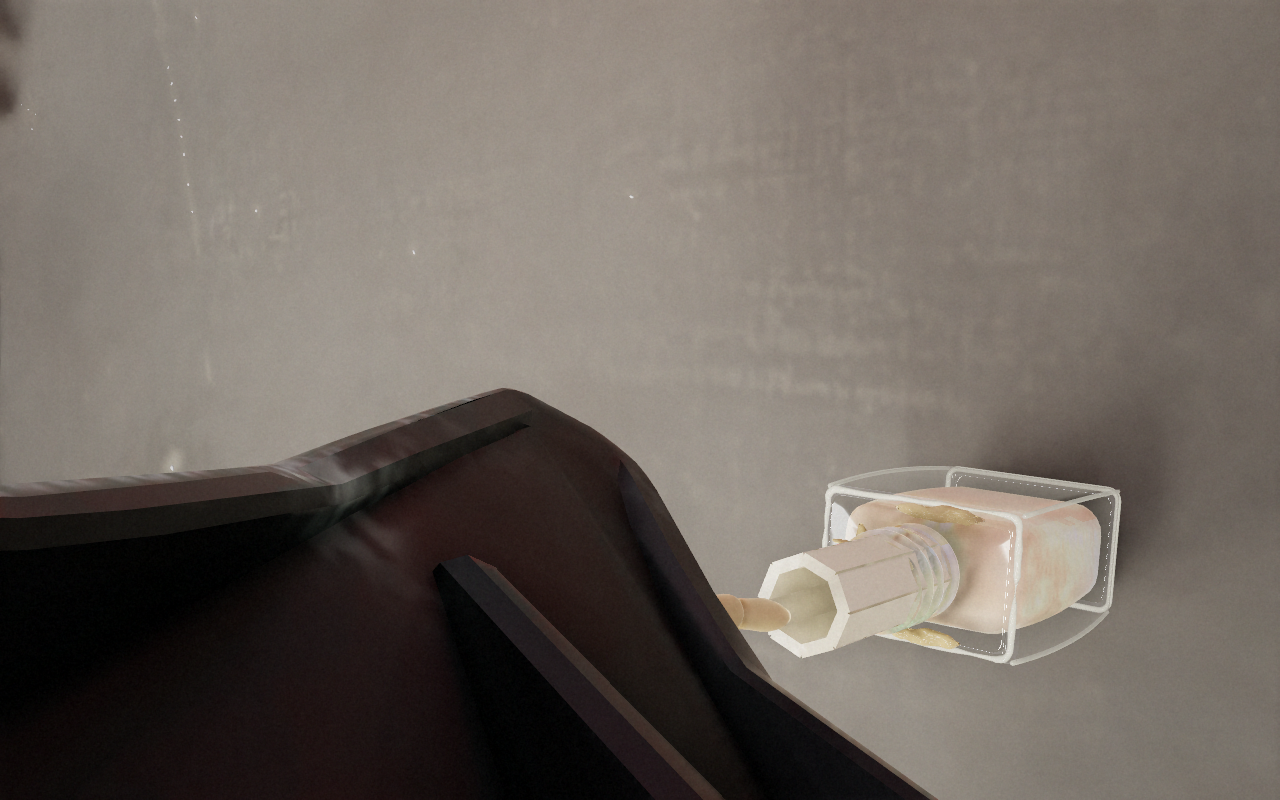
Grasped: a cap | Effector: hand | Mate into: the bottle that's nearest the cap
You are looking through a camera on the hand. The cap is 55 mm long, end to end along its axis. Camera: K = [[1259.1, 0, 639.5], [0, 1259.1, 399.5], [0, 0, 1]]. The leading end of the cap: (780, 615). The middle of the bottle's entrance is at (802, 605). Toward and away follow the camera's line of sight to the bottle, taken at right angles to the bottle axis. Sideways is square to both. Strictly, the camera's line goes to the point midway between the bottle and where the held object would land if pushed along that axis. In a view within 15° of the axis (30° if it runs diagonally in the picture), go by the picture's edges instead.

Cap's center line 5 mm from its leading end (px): (756, 614)
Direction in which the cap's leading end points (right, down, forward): [0.58, 0.16, 0.80]
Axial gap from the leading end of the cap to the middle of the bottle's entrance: 0.53 cm
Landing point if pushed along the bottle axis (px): (807, 607)

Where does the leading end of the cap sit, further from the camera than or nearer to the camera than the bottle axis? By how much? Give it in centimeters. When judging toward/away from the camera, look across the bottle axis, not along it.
Nearer, 0.04 cm

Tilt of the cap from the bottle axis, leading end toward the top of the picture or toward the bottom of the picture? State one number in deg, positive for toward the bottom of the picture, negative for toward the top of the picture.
10

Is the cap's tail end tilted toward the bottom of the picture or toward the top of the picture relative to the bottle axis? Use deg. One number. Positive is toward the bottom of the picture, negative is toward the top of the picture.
-10

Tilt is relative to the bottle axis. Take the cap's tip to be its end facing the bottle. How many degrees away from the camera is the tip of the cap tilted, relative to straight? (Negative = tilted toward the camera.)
6°
